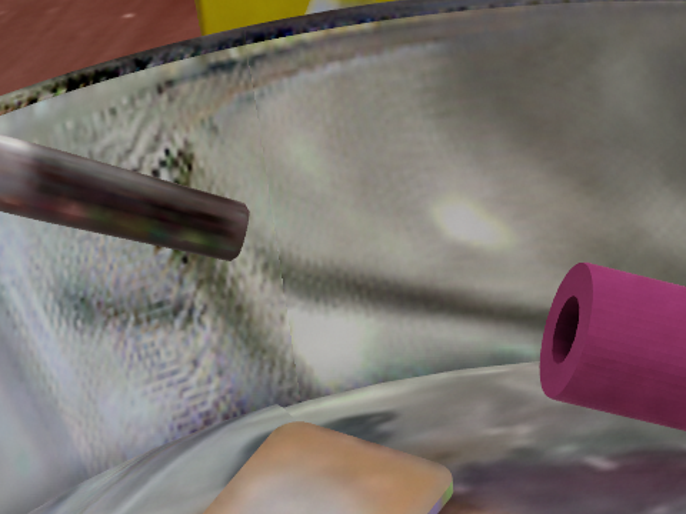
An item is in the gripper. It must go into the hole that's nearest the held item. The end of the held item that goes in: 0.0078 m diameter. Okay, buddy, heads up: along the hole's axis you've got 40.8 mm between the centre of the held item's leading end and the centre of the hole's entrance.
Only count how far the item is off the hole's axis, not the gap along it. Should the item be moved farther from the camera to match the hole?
No
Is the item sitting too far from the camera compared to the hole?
Yes
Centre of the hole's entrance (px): (565, 330)
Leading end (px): (243, 233)
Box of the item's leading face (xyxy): [234, 204, 251, 262]
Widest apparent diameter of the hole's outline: 70 px
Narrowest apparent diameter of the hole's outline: 21 px
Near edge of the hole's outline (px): (576, 332)
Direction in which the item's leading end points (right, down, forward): [0.97, 0.23, 0.11]
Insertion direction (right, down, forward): [0.96, 0.22, 0.16]
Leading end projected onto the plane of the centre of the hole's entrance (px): (565, 311)
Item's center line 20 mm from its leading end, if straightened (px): (79, 193)
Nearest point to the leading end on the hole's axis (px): (241, 251)
